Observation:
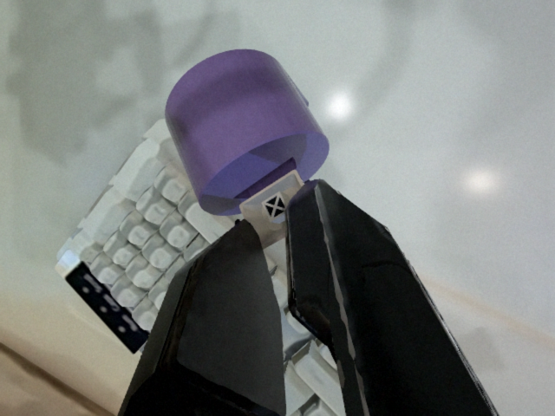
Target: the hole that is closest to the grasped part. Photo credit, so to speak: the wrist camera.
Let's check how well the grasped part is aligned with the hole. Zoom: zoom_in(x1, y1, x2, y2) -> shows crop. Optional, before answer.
zoom_in(220, 100, 350, 230)
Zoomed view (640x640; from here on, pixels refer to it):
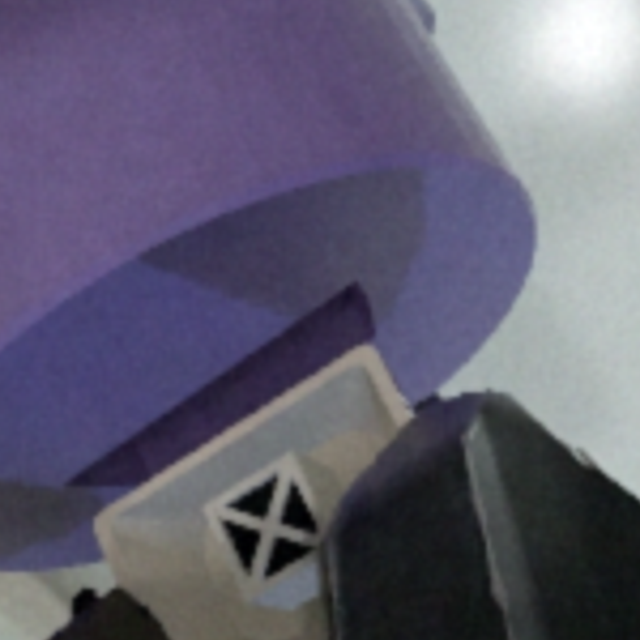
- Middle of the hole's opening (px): [234, 400]
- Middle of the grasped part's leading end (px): [252, 444]
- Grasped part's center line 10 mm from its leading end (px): [309, 568]
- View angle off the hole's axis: 67 degrees
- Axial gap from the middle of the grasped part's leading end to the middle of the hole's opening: 2.4 mm
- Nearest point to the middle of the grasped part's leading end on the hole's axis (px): [249, 429]
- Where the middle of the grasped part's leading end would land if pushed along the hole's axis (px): [237, 417]
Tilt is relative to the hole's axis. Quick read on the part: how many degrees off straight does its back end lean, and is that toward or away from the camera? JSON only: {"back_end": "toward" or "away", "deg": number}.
{"back_end": "toward", "deg": 2}
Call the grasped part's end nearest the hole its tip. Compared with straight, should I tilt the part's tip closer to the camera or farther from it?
Closer to the camera.
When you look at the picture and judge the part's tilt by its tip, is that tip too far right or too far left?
The tip is too far right.
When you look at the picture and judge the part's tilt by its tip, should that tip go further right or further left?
The tip should go further left.
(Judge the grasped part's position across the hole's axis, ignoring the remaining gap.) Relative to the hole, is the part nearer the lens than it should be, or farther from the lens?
Farther
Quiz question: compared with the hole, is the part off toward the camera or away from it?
Away from it
